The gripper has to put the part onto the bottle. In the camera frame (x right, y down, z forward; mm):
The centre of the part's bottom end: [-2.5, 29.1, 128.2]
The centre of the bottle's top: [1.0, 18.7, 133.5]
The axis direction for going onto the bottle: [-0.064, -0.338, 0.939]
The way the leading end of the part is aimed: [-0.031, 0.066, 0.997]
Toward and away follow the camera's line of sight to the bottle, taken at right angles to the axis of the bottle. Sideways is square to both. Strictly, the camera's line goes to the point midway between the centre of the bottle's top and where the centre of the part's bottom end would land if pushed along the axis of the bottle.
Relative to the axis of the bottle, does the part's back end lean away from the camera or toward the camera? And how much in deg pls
Toward, 24°
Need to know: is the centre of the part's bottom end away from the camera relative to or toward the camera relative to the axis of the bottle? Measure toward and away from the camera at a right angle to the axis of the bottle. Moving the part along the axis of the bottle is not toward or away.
Away
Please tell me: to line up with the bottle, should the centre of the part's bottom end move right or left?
Right
